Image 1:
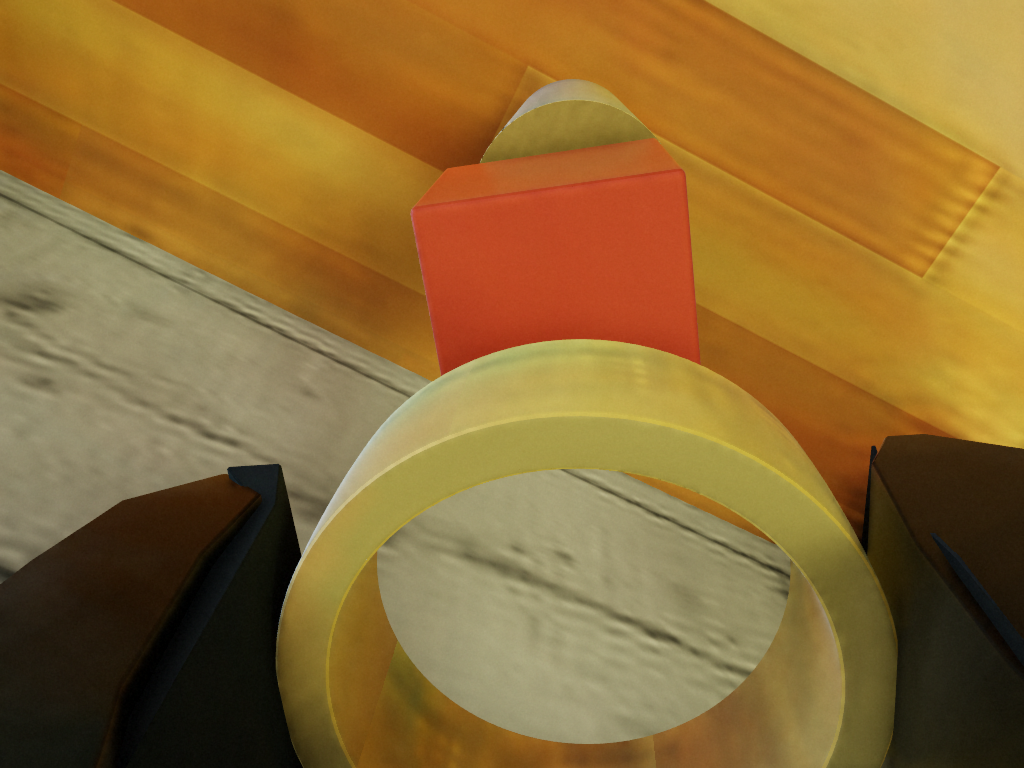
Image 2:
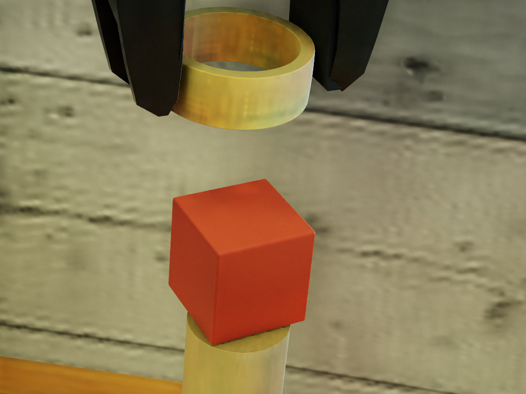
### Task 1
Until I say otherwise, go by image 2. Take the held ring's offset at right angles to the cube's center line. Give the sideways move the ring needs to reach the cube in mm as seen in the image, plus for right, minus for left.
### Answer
+6.0 mm
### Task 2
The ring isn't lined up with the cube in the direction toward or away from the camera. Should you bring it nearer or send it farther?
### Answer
Nearer
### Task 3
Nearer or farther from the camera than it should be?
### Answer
farther
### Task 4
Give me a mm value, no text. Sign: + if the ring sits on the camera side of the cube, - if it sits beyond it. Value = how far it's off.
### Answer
-10.8
